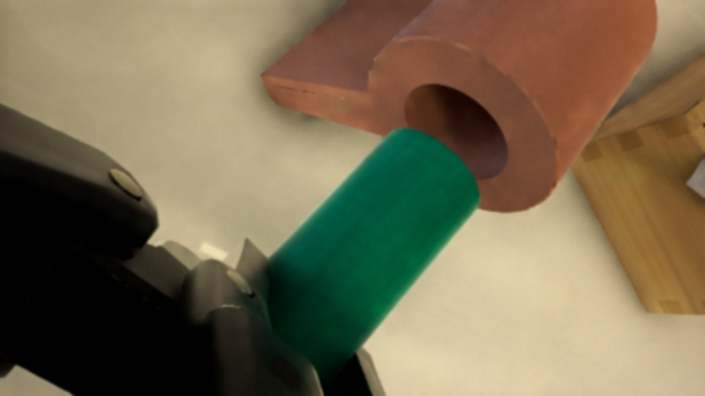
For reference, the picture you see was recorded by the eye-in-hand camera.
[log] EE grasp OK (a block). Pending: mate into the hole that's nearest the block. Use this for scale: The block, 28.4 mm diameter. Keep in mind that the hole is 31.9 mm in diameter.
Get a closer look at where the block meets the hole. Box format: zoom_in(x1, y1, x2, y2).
zoom_in(270, 26, 640, 396)
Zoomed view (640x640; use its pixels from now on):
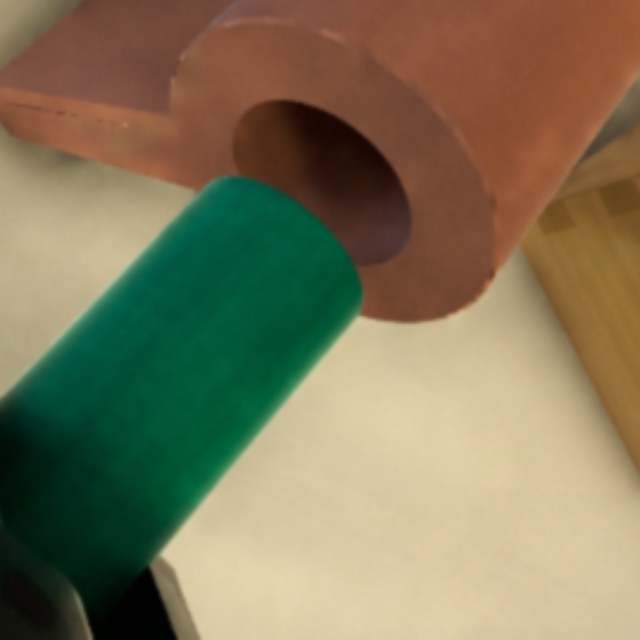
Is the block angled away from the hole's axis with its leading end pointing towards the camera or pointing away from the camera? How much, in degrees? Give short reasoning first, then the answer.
Leading end at (281, 249)
50 mm back along its center line: (40, 516)
If it were straight, that would be at (49, 518)
The difference has a component of 5.3 px away from the camera
At about 1.4 px/mm, that's 5.3 / 1.4 = 3.8 mm
Its rear end leans asin(3.8 / 50) = 4° that way, so its leading end points towards the camera
Answer: 4° towards
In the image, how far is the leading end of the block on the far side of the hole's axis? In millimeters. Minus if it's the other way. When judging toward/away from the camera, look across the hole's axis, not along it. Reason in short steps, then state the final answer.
Leading end at (281, 249), hole at (317, 187)
Gap along the axis ≈ 14.9 mm
Pushed straight in, it lands at (338, 184)
Its miss has a component of 15.4 px towards the camera
Scale that way ≈ 4.01 px/mm
Offset = 15.4 / 4.01 = 3.8 mm
Answer: -3.8
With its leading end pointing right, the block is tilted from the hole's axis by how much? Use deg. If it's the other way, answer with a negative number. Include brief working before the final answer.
Leading end at (281, 249)
50 mm back along its center line: (40, 516)
If it were straight, that would be at (49, 518)
The difference has a component of 8.0 px left
At about 8.17 px/mm, that's 8.0 / 8.17 = 1.0 mm
Its rear end leans asin(1.0 / 50) = 1° that way, so its leading end points right
Answer: 1
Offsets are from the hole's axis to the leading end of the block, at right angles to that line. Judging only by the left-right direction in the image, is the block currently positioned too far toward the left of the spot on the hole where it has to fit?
No
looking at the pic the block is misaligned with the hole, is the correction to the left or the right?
to the left
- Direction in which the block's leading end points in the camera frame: [0.65, -0.68, 0.33]
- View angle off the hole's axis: 54°
